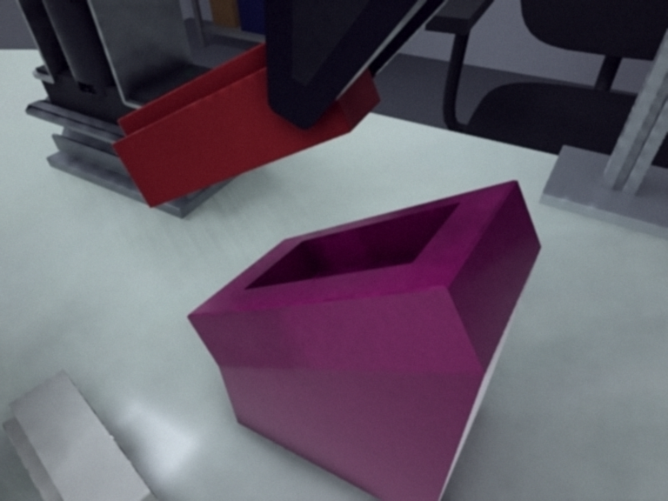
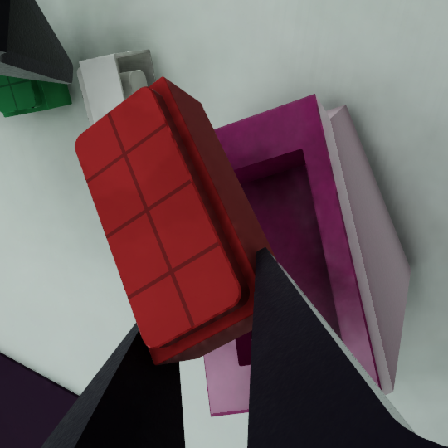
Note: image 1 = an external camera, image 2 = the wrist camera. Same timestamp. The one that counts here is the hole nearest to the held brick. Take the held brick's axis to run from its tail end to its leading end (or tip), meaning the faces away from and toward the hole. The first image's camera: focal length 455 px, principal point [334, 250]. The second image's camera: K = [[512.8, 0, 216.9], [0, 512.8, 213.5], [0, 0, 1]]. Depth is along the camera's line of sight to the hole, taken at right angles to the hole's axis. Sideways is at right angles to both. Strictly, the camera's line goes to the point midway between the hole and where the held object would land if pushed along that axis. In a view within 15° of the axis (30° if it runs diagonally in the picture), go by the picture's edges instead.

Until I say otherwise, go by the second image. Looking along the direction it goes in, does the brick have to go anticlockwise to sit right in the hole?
No
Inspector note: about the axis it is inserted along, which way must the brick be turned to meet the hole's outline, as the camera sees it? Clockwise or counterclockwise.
clockwise
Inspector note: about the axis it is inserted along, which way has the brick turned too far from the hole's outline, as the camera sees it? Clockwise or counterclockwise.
counterclockwise
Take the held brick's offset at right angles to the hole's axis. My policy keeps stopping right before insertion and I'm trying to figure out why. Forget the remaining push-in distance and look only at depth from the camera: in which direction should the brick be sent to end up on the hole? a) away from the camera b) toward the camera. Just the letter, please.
b
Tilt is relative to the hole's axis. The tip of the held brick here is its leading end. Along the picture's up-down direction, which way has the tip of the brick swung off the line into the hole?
Upward
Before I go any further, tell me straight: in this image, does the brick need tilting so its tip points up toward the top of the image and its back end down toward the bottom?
No
